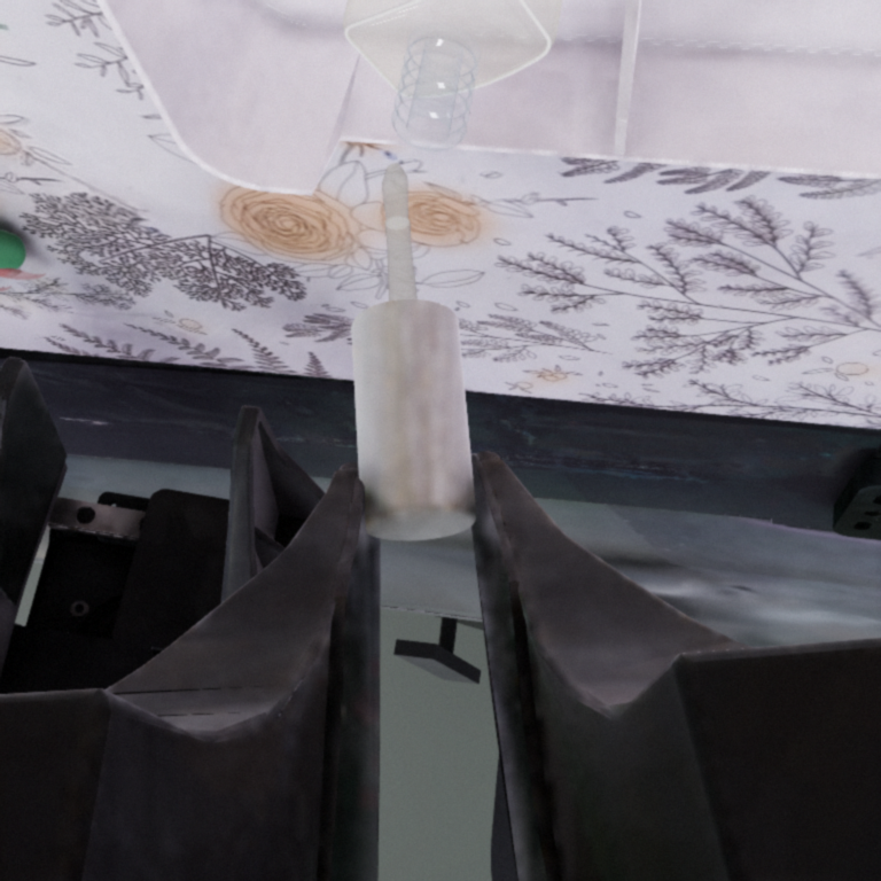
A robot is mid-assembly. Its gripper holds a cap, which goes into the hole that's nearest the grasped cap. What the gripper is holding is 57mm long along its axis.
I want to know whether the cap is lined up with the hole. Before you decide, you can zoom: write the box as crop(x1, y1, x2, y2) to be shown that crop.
crop(260, 70, 560, 370)
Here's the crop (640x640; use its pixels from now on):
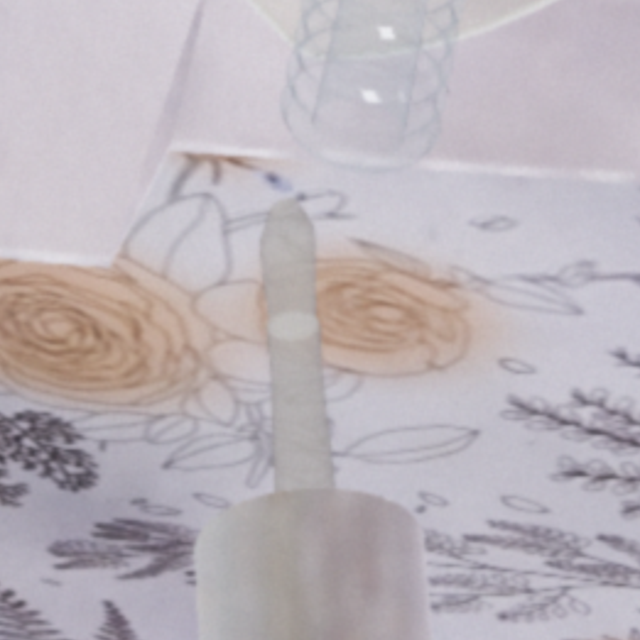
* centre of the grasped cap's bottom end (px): (284, 207)
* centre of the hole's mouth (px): (358, 129)
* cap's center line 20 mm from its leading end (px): (302, 450)
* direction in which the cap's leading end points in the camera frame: [-0.08, -0.93, 0.35]
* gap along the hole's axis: 4 mm
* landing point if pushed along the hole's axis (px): (295, 157)
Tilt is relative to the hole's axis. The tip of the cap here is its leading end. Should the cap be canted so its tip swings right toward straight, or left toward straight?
Right
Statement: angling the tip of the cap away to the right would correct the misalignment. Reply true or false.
true
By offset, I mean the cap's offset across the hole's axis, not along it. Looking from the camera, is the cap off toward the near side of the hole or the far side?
Far side
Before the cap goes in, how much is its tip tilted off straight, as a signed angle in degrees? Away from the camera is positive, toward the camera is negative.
+3.0°
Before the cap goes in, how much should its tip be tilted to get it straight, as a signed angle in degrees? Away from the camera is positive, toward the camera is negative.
-3.0°
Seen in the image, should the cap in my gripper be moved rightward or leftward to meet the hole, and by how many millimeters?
Rightward, 4 mm
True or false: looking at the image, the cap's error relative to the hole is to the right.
False
